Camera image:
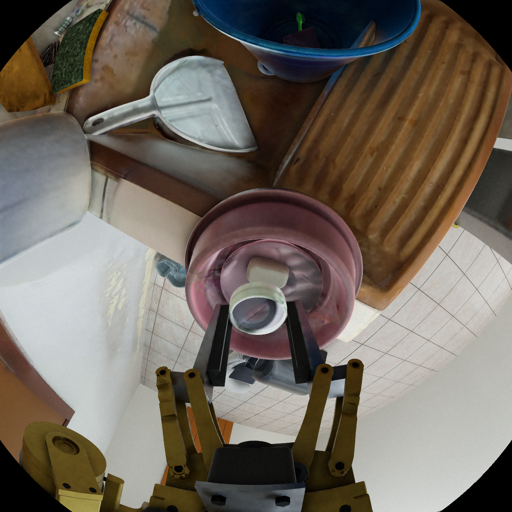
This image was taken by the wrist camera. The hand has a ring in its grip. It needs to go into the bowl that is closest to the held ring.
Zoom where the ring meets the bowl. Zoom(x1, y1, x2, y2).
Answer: zoom(140, 110, 420, 390)
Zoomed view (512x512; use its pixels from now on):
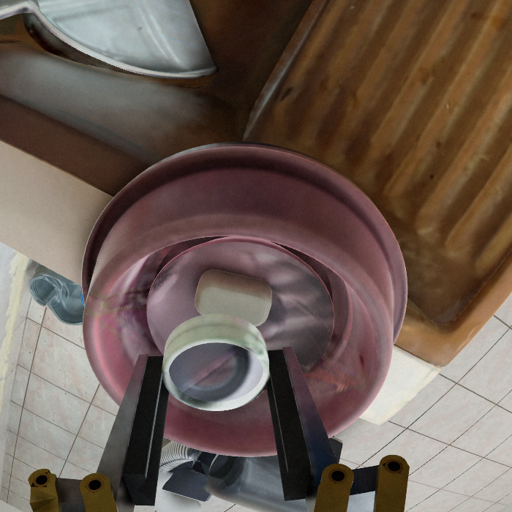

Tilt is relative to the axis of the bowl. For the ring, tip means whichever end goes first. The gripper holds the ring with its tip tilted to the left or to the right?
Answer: The tip is tilted to the left.

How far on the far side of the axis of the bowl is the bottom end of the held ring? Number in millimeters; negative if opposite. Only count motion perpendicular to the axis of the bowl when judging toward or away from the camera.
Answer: -17.8

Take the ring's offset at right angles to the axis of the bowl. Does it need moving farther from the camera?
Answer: Yes.

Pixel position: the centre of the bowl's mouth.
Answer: (233, 369)

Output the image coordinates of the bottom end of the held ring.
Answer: (216, 352)

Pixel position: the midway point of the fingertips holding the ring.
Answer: (216, 367)

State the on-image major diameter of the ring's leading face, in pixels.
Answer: 102 px

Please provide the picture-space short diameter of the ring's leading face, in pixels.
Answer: 74 px

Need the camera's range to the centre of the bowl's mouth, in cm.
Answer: 20.7 cm

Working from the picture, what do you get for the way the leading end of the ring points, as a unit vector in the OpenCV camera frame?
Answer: [0.00, -0.51, 0.86]

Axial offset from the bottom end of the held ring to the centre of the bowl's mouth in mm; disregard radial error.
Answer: 9.8 mm

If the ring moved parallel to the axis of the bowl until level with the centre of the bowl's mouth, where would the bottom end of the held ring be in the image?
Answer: (218, 340)
